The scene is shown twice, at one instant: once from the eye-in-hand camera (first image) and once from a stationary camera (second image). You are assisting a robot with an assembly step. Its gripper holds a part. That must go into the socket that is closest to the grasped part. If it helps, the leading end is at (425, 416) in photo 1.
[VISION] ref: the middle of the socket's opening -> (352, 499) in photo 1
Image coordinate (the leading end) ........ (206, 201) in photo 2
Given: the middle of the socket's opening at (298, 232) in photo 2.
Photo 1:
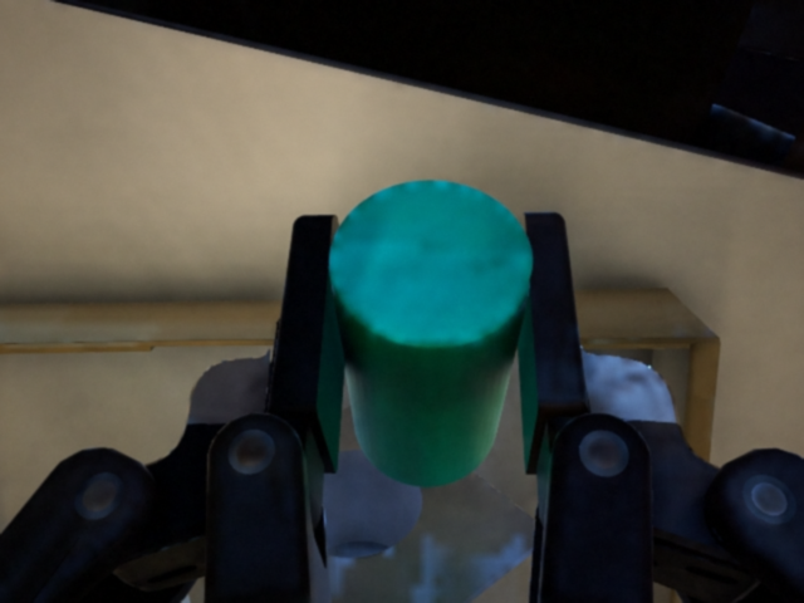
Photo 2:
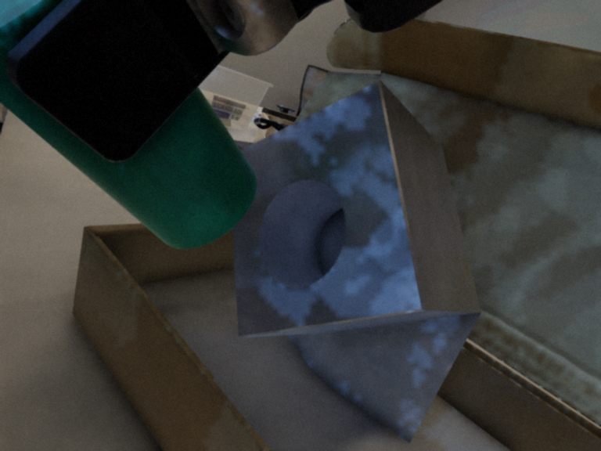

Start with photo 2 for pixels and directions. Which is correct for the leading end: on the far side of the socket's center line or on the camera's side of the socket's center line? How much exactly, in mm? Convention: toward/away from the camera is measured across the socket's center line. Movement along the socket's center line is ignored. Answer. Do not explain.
Far side, 16.7 mm
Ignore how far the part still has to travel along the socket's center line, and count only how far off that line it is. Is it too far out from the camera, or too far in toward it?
Too far out from the camera, 16.7 mm.
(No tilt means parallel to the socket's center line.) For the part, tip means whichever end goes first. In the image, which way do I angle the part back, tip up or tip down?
Tip up
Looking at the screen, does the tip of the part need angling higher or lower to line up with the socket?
Higher
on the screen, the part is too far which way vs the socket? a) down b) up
b
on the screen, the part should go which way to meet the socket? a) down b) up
a
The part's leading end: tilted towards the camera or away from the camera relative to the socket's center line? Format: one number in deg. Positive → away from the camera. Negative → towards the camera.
6
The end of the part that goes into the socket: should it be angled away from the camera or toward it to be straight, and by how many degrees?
Toward the camera, 6°
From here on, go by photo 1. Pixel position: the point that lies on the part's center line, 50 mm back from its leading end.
(430, 291)
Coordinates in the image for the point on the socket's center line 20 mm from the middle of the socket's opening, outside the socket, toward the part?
(349, 434)
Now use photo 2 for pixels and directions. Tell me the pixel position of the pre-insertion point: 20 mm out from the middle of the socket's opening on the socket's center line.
(253, 220)
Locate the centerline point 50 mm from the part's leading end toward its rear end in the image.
(65, 39)
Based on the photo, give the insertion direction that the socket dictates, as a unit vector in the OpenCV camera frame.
[0.59, 0.18, 0.79]
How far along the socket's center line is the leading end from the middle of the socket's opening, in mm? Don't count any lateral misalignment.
23.1 mm
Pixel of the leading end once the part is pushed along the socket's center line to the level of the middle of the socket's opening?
(261, 217)
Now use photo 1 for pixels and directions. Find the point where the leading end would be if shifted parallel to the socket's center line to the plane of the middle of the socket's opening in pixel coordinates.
(424, 492)
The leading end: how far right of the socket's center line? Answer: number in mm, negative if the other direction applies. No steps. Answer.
16.7
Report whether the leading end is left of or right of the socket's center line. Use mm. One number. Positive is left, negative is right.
-16.7
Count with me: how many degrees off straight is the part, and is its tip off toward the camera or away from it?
26 degrees, away from the camera.
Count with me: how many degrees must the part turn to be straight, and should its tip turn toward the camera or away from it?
26 degrees, toward the camera.
